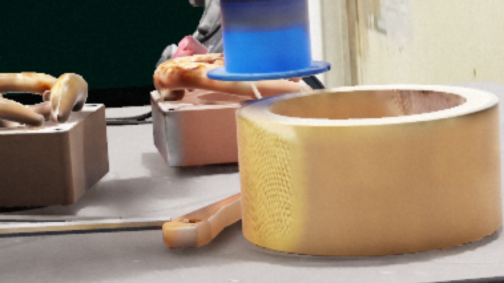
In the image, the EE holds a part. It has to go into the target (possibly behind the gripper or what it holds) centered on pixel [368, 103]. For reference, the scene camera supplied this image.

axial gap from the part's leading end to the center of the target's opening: 12.0 mm
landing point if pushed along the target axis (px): (270, 102)
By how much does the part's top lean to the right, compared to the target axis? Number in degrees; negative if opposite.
-1
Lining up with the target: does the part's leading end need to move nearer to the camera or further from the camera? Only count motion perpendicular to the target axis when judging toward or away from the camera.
nearer
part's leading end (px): (269, 72)
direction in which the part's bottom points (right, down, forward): [0.06, 0.98, 0.21]
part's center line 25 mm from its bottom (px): (265, 10)
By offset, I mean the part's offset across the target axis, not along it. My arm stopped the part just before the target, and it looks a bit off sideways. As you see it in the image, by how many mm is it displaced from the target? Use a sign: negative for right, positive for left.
+38.6 mm
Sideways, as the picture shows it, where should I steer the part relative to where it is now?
Further right
